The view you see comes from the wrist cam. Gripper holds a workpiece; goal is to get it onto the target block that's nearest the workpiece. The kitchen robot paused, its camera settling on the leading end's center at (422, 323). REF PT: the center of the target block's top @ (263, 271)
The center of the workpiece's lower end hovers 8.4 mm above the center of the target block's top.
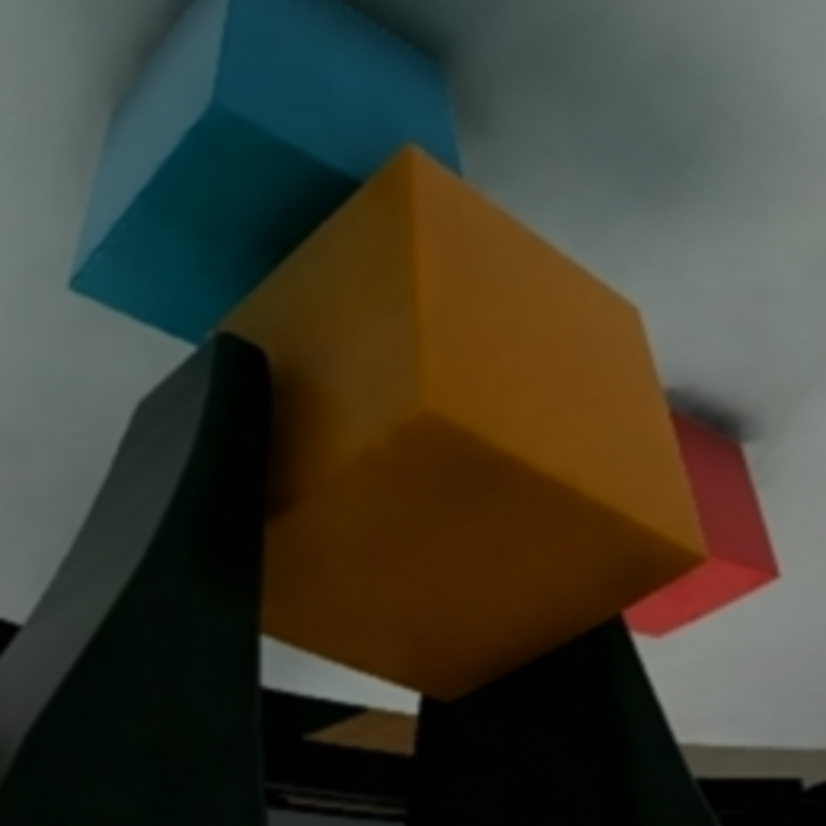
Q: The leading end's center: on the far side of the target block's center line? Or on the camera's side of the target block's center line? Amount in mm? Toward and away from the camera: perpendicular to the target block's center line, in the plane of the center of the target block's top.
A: Far side, 1 mm
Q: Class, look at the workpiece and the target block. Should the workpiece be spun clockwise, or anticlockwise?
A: anticlockwise
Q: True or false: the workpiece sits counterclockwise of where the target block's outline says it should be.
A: False.
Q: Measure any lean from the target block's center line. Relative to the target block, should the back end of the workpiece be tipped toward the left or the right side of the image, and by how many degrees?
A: Toward the right side, 2 degrees
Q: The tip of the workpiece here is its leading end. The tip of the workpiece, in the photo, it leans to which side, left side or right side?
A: right
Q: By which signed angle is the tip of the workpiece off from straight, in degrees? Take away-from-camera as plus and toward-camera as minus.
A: +7°
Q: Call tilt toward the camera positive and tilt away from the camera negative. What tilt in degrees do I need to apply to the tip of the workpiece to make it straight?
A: +7°
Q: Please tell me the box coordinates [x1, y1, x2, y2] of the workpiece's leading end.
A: [205, 135, 640, 461]
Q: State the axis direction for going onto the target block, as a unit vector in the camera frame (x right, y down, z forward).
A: [-0.08, -0.66, 0.75]
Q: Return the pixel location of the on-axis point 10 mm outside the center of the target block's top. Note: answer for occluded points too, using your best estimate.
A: (260, 329)
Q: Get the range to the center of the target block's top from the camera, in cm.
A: 13.3 cm
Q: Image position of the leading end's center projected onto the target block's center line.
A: (260, 319)
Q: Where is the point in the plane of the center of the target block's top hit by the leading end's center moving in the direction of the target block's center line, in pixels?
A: (418, 274)
